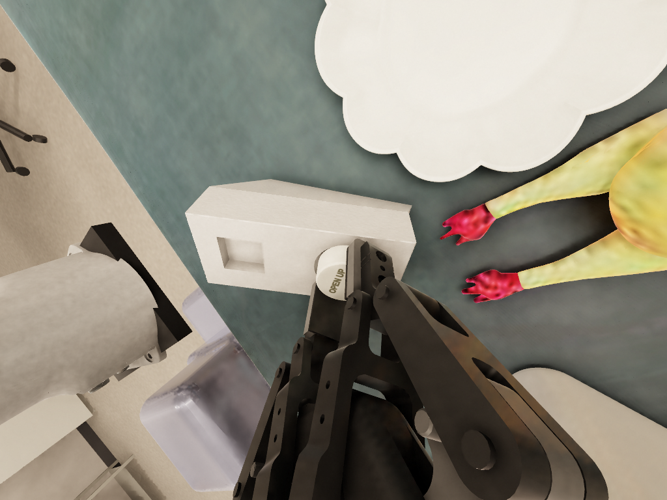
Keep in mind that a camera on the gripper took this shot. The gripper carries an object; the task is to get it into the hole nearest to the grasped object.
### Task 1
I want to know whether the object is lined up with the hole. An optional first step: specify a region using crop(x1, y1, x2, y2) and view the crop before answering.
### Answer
crop(290, 210, 410, 330)
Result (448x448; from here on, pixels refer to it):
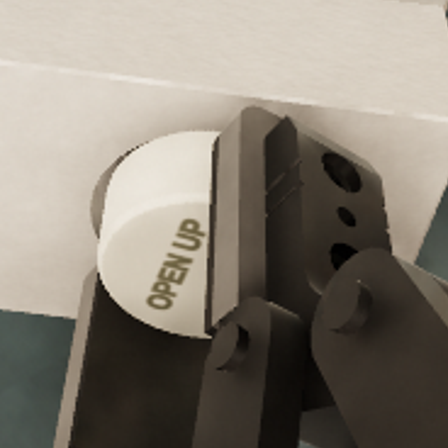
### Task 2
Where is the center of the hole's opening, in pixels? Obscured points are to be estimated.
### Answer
[202, 219]
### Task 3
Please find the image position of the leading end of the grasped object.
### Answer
[207, 207]
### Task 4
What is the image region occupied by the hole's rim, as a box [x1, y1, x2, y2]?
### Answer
[90, 134, 317, 293]
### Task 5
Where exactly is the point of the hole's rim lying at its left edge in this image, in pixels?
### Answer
[90, 213]
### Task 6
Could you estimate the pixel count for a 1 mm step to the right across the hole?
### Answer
6.1
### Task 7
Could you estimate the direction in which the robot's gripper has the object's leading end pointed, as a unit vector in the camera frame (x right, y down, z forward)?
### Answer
[0.09, -0.66, 0.75]
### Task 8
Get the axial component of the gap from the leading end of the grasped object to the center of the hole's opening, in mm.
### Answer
3
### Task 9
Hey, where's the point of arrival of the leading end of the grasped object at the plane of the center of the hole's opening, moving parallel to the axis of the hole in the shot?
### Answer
[207, 192]
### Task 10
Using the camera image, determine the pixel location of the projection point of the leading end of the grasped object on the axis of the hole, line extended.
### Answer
[202, 234]
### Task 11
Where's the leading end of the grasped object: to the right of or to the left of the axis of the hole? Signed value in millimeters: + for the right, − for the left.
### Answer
1
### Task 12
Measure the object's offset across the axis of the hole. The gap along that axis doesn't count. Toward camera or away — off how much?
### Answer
6 mm toward the camera.
